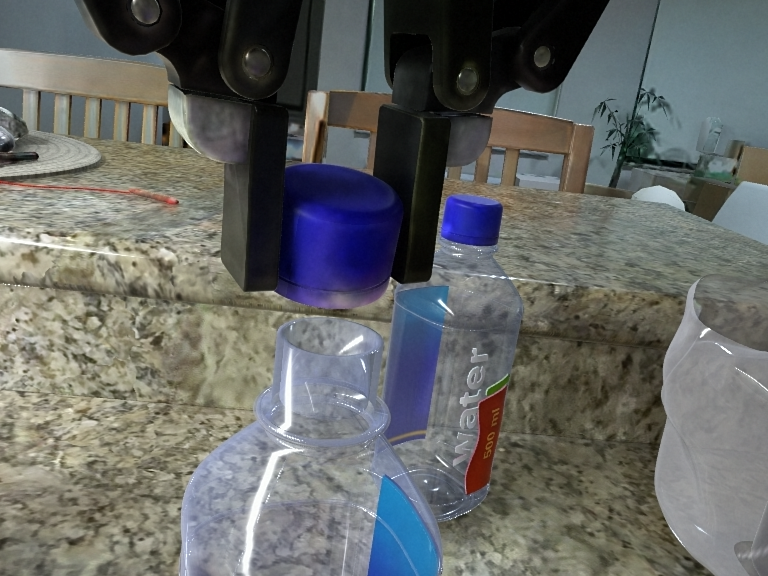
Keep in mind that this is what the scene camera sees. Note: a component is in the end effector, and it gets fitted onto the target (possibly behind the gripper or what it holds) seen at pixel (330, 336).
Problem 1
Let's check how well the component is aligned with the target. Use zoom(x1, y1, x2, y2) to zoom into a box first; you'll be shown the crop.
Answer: zoom(140, 120, 440, 420)
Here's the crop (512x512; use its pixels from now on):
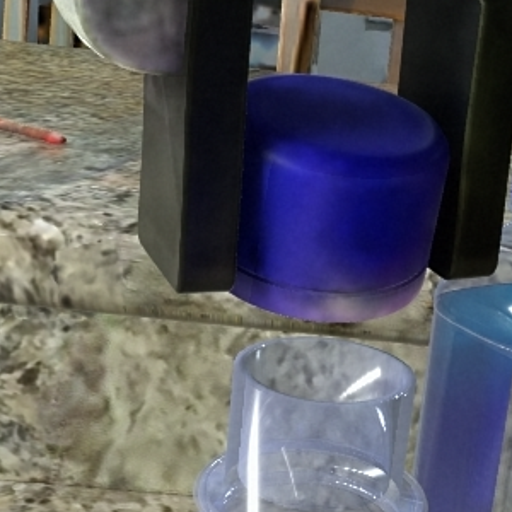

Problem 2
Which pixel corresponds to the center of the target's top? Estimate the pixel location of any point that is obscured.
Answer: [325, 369]

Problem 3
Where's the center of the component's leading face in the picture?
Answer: [311, 259]

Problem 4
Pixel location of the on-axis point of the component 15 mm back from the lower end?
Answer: [329, 159]

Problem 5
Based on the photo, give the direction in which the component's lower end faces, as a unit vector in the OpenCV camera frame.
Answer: [-0.20, 0.84, 0.50]

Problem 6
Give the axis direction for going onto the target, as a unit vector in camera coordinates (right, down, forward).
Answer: [-0.12, 0.95, 0.30]

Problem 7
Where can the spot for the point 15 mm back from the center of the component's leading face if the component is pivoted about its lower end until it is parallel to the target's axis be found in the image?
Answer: [322, 150]

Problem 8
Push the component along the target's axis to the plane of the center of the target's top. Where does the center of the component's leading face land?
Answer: [301, 363]

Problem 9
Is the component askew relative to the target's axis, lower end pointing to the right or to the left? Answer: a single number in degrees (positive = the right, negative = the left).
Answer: -4

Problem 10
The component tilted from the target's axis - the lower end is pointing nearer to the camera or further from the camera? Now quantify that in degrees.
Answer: 13° further

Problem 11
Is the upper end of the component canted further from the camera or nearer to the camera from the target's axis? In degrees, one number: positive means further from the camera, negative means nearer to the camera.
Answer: -13
